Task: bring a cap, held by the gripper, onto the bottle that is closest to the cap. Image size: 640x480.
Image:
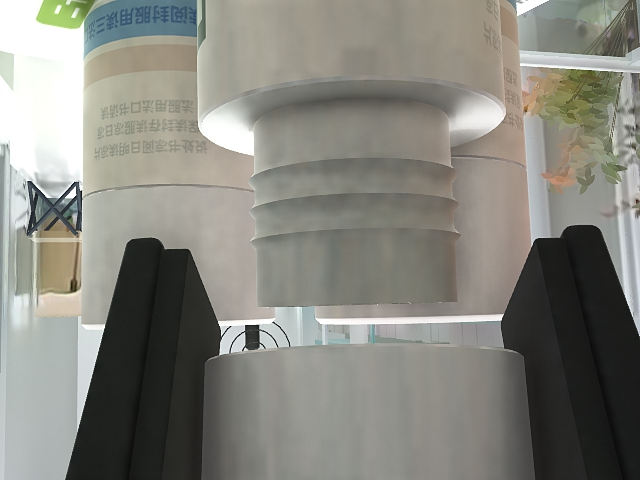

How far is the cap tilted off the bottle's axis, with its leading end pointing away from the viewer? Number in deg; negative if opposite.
9.4
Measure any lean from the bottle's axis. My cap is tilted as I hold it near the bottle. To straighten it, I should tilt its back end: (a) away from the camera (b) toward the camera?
a
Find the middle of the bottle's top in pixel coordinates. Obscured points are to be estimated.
(356, 304)
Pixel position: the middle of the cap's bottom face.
(362, 360)
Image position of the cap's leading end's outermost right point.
(519, 357)
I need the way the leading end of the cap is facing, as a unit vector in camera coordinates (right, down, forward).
[-0.01, -0.96, 0.26]
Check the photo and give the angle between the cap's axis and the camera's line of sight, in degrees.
85.0
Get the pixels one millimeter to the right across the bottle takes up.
7.7
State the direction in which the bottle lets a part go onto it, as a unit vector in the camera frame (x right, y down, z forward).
[-0.03, -0.99, 0.10]
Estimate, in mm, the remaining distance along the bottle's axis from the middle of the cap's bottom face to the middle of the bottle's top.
7.2 mm
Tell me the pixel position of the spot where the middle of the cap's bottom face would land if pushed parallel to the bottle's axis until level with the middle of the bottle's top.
(360, 304)
